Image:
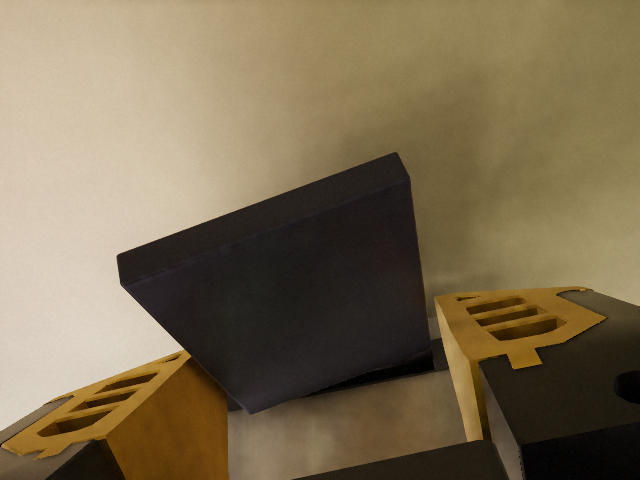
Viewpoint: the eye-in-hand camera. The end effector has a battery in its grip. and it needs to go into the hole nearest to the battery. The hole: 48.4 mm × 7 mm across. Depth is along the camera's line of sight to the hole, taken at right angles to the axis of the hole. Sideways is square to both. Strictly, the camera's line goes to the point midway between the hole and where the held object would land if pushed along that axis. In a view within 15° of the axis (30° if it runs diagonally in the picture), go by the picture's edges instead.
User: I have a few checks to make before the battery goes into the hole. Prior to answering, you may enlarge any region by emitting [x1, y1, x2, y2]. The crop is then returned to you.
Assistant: [170, 100, 550, 480]
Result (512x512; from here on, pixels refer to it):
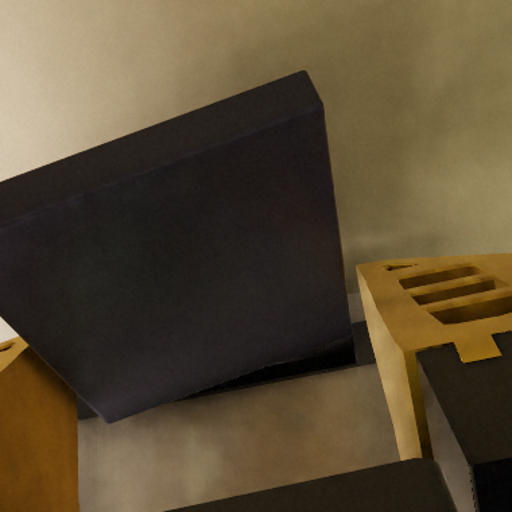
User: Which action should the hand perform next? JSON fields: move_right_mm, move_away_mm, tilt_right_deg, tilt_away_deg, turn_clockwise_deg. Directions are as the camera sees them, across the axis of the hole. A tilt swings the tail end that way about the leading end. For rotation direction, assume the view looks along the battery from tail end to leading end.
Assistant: {"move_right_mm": -0.4, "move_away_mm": 0.4, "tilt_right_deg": -1, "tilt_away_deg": 0, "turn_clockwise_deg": 10}
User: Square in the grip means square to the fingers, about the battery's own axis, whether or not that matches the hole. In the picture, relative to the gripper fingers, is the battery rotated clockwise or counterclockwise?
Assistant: It's rotated counterclockwise.
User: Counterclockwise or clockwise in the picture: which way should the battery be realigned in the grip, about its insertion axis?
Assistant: clockwise
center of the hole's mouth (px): (225, 369)
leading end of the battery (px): (225, 365)
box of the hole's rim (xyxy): [99, 327, 358, 412]
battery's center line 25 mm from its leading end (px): (199, 312)
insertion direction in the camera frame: [0.20, 0.50, 0.84]
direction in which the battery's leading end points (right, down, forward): [0.19, 0.51, 0.84]
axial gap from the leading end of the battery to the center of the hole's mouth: 2.9 mm
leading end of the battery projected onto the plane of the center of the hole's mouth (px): (228, 370)
